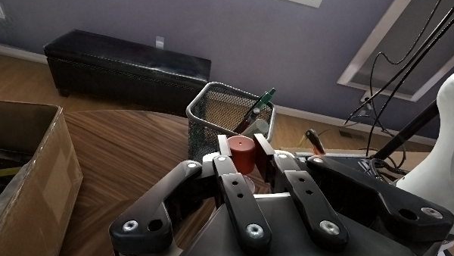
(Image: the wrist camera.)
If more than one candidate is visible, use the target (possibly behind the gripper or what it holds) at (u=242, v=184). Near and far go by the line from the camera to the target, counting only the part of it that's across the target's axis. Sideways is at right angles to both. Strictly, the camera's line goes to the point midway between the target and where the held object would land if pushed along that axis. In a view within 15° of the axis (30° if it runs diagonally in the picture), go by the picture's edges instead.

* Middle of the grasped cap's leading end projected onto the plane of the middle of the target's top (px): [232, 178]
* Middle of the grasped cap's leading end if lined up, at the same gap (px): [249, 172]
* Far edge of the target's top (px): [246, 176]
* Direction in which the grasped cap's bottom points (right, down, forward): [0.01, 0.88, 0.47]
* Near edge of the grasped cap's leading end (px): [232, 174]
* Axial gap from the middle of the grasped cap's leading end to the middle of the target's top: 19 mm

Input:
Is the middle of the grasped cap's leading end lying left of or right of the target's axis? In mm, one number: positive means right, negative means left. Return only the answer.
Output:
-10

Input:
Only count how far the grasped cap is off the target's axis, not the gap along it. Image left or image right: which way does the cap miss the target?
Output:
Image left
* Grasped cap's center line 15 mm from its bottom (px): [239, 150]

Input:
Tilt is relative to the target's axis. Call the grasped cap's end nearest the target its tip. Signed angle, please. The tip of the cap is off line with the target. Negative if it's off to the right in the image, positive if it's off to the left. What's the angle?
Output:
-17°

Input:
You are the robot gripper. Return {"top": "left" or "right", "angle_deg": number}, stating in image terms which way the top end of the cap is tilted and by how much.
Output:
{"top": "left", "angle_deg": 17}
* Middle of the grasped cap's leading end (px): [238, 165]
